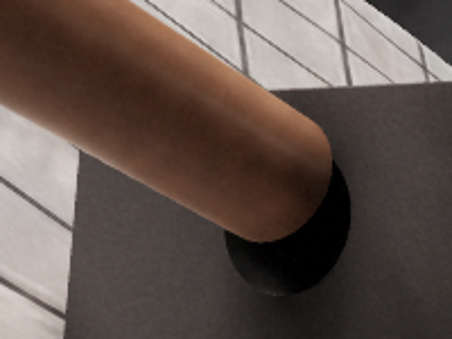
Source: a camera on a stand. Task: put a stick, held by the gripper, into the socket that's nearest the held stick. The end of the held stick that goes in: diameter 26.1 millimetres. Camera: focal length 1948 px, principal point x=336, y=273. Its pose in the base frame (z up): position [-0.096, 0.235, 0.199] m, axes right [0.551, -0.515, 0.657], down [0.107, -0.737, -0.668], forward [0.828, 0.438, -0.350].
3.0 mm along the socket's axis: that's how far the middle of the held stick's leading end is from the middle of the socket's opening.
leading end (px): x=277, y=179
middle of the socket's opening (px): x=286, y=218
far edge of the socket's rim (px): x=226, y=203
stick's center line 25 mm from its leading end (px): x=199, y=131
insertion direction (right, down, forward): [0.55, 0.11, 0.83]
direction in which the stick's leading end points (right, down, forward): [0.54, 0.31, 0.78]
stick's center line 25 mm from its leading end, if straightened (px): x=197, y=159
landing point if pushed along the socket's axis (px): x=286, y=181
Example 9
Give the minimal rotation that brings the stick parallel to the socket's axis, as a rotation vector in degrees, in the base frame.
[0, -7, 9]
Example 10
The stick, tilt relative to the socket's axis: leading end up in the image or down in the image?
down
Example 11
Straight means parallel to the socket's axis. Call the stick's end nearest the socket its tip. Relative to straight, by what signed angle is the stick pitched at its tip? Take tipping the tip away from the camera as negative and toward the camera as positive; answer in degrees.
+4°
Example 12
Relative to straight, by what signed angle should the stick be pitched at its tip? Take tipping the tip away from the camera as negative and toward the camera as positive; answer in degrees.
-4°
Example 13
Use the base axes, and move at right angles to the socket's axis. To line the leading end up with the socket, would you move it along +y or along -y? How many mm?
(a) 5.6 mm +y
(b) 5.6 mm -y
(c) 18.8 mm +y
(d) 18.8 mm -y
b
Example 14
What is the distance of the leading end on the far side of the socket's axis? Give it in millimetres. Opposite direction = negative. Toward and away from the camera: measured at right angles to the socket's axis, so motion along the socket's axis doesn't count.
2.0
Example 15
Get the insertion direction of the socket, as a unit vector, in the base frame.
[1.00, 0.00, 0.00]
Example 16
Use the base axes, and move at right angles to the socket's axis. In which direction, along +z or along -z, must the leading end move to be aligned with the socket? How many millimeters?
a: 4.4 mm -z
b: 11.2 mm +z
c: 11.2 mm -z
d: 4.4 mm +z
a
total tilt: 12°
